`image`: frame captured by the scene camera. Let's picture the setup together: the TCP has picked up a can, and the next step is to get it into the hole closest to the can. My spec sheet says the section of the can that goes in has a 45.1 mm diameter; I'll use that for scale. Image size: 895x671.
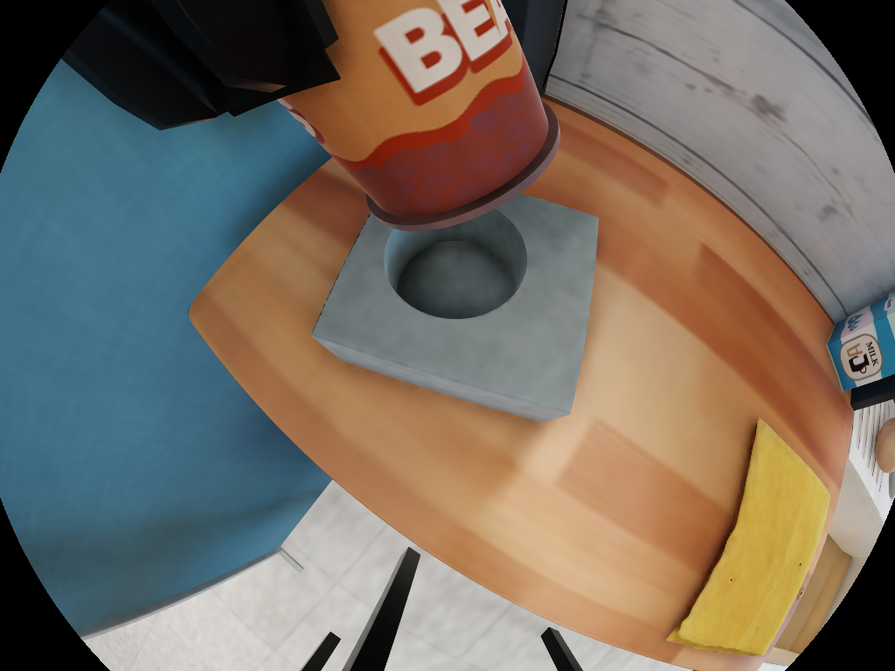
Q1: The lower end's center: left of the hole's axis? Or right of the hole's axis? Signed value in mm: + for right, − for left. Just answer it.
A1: 0.1
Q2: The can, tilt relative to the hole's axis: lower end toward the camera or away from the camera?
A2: Toward
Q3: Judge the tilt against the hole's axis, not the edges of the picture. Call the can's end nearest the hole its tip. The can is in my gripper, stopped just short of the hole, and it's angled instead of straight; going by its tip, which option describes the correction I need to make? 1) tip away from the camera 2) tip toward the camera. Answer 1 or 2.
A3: 1
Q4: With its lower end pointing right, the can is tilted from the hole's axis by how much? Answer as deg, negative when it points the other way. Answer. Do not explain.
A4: 25.0
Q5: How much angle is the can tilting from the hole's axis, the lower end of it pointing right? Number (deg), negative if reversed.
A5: 25.0
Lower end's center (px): [456, 152]
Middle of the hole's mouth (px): [455, 251]
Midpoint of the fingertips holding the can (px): [339, 8]
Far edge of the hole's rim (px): [456, 198]
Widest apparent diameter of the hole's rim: 143 px
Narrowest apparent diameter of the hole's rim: 119 px
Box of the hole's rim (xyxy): [384, 199, 527, 318]
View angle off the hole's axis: 33.2°
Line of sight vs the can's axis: 59.6°
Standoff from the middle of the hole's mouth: 40.2 mm
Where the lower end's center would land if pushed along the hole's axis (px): [456, 250]
